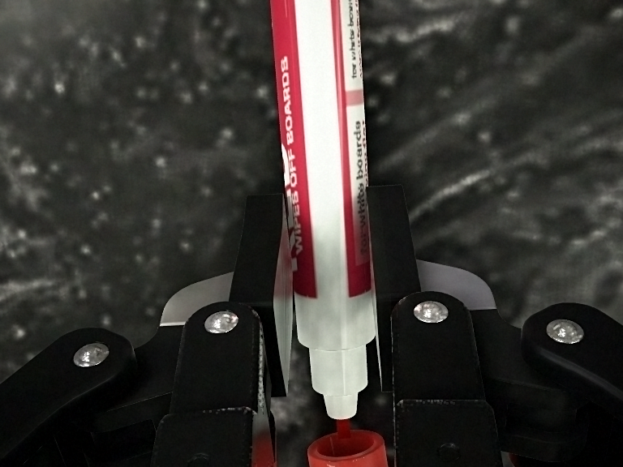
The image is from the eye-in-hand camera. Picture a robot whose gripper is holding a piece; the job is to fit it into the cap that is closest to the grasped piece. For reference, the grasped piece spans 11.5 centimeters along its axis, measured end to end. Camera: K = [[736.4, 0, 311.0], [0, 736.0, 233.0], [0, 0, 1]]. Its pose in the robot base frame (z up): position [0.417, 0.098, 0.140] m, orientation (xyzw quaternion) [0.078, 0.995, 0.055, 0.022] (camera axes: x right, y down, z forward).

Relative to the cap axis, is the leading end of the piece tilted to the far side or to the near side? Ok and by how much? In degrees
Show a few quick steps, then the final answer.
If it were straight, the piece would be seen about 69° from end-on
It's seen about 62° from end-on
Its tail end leans 69 - 62 = 7° to the near side, so its leading end points to the far side
So: Far side, 7°
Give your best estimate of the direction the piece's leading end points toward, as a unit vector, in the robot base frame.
[0.09, 0.99, -0.12]
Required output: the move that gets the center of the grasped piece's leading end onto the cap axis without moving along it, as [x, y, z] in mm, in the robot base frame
[-0.1, 0.0, 1.6]
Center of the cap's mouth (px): [345, 444]
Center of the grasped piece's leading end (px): [343, 435]
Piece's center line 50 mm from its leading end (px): [328, 216]
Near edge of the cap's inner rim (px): [347, 456]
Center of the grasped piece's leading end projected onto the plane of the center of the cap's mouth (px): [344, 441]
